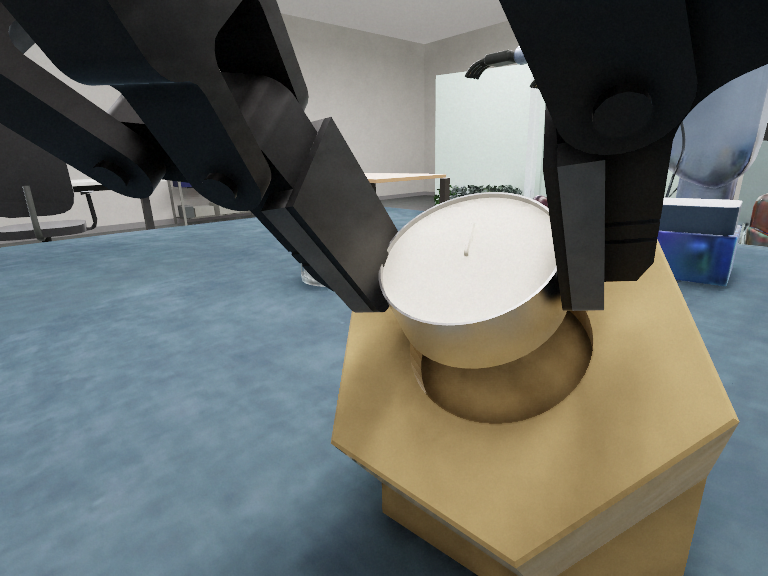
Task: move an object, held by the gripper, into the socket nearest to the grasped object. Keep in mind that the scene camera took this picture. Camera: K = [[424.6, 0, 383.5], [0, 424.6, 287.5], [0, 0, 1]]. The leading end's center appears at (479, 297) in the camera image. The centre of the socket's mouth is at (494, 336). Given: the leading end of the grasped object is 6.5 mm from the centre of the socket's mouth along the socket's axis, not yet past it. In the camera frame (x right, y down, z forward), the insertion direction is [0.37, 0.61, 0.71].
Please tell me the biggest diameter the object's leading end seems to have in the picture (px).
172
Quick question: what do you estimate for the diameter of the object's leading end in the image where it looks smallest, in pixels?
126
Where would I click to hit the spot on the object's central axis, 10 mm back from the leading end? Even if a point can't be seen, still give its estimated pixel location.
(470, 267)
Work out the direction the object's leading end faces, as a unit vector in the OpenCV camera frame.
[0.36, 0.66, 0.67]
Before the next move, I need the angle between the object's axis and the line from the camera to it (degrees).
42
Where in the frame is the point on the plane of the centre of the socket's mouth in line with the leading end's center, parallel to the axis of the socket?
(485, 313)
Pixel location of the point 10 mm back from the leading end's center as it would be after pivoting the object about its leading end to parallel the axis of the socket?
(469, 269)
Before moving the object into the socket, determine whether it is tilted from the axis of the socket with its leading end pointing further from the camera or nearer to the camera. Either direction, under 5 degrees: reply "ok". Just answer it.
ok
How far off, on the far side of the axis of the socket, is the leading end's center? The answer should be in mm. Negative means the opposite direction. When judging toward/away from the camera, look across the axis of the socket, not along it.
+7.0
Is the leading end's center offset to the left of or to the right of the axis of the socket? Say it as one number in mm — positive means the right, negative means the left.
-0.2
